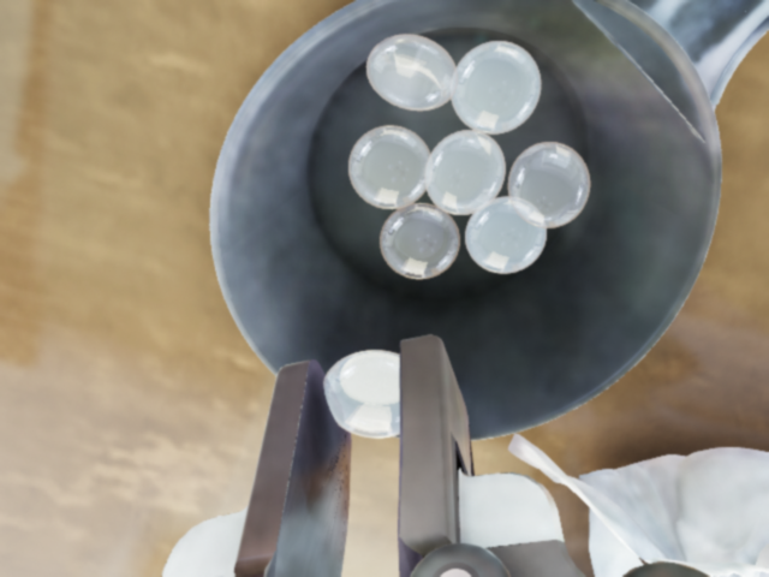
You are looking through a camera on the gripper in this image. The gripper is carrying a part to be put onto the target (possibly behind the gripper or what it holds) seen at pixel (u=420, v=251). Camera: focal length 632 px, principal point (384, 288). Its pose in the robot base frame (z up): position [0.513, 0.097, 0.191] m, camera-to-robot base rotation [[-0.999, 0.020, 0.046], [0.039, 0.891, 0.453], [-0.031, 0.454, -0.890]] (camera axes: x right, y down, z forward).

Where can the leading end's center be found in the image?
(377, 380)
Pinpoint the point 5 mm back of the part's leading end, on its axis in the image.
(376, 401)
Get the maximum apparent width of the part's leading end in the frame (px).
100
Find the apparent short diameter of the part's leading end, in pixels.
68
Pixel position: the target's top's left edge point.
(395, 251)
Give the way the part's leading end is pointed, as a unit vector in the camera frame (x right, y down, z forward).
[0.03, -0.63, 0.78]
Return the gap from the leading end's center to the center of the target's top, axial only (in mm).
41.0
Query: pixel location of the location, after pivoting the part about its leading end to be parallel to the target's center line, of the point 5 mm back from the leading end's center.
(375, 397)
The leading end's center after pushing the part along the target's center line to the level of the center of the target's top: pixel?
(384, 279)
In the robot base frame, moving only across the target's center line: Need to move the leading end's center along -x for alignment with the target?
Yes
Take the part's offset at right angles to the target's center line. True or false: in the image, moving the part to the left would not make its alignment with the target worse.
False
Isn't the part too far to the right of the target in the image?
No
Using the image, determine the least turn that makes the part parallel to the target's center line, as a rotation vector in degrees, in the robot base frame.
[12, 0, 0]
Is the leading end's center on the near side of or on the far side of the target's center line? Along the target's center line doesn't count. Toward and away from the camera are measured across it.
Far side
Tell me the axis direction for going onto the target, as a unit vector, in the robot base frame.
[0.00, 0.00, -1.00]
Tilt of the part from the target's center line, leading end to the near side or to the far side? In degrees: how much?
12° to the near side
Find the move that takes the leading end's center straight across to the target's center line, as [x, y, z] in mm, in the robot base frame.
[-8.6, -7.0, 0.0]
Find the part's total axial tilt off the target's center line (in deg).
12
